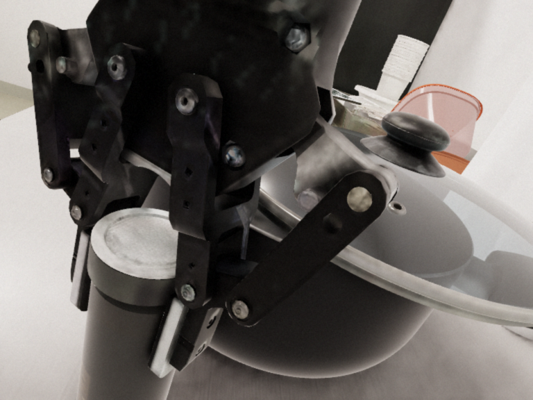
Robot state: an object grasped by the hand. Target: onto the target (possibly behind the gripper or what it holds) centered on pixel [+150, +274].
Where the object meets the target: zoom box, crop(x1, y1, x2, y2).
crop(0, 180, 220, 400)
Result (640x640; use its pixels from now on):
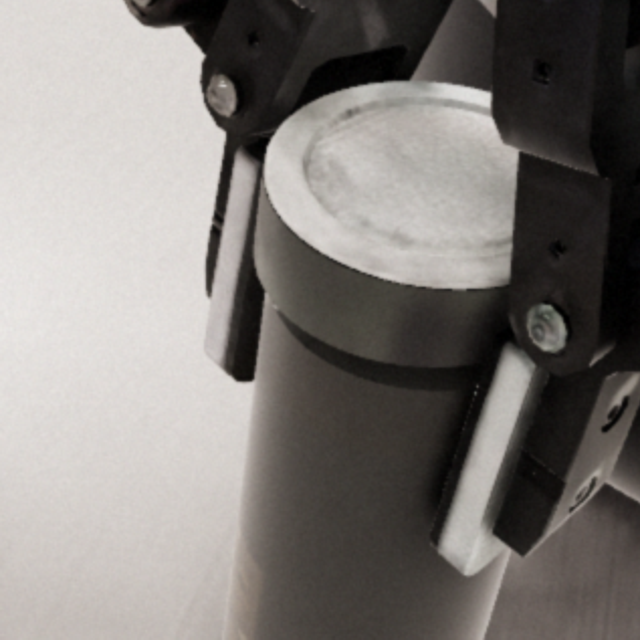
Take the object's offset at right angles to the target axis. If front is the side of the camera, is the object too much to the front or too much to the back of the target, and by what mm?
Too much to the front, 1.1 mm.
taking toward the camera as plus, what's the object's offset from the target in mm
+1.1 mm
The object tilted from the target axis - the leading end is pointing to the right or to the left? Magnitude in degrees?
0°
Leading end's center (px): (429, 248)
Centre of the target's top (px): (436, 274)
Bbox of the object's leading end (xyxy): [254, 154, 585, 366]
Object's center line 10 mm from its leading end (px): (443, 188)
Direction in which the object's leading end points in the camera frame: [-0.32, 0.84, 0.43]
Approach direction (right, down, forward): [-0.32, 0.84, 0.43]
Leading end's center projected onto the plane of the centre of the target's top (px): (423, 278)
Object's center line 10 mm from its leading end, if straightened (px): (443, 187)
